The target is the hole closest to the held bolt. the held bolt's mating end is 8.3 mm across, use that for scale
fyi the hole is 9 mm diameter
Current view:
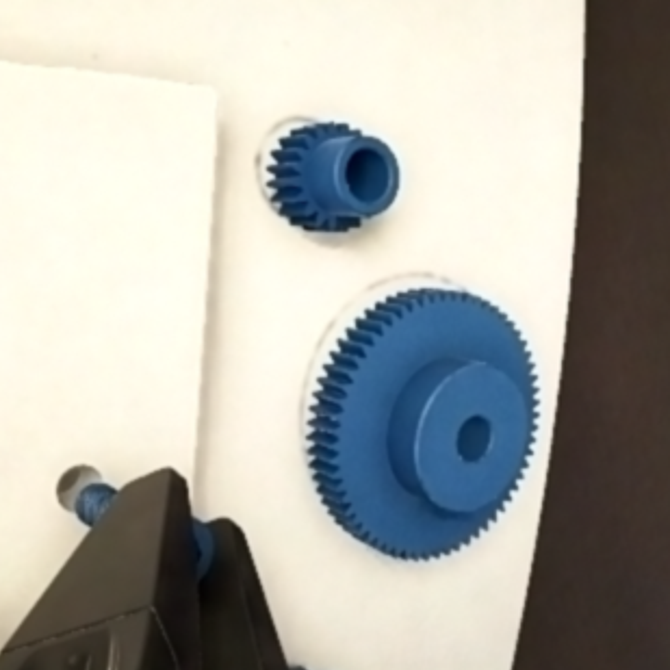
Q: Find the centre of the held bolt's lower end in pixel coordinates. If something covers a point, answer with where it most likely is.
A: (94, 503)

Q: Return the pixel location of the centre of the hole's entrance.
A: (80, 489)

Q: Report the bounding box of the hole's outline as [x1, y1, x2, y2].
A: [57, 465, 104, 513]

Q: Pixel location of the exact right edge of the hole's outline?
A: (104, 487)

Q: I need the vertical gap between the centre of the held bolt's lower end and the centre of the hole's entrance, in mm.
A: 1 mm

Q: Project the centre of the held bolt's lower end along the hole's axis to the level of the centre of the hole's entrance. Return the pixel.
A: (92, 501)

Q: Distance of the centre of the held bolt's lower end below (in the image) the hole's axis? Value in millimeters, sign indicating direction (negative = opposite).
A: 3

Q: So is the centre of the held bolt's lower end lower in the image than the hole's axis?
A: yes

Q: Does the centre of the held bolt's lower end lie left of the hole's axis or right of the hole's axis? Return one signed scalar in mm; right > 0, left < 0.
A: 2

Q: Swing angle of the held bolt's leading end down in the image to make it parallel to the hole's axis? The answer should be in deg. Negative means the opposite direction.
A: 3

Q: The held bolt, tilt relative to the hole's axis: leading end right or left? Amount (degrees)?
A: Hard to tell from this view: probably between 22° left and 6° right. A closer look or another angle would help.
